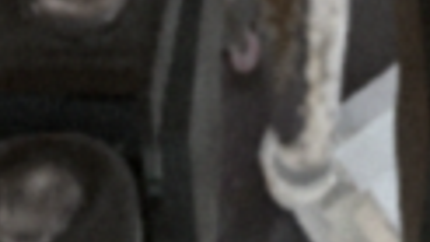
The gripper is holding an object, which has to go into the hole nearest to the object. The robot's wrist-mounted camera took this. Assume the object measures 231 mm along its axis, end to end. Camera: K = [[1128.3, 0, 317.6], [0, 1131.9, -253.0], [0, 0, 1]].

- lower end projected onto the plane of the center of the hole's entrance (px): [303, 140]

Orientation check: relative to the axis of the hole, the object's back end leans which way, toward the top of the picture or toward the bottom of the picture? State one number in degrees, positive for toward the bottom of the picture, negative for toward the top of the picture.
-3

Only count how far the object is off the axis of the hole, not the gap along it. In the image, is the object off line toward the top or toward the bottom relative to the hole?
Toward the top

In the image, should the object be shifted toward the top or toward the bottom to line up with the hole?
Toward the bottom
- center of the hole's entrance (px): [300, 151]
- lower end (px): [303, 139]
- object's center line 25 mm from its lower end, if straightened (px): [304, 125]

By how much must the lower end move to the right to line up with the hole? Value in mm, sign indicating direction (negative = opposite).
-0.8
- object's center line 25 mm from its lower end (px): [303, 118]
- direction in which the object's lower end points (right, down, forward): [-0.01, 0.49, 0.87]
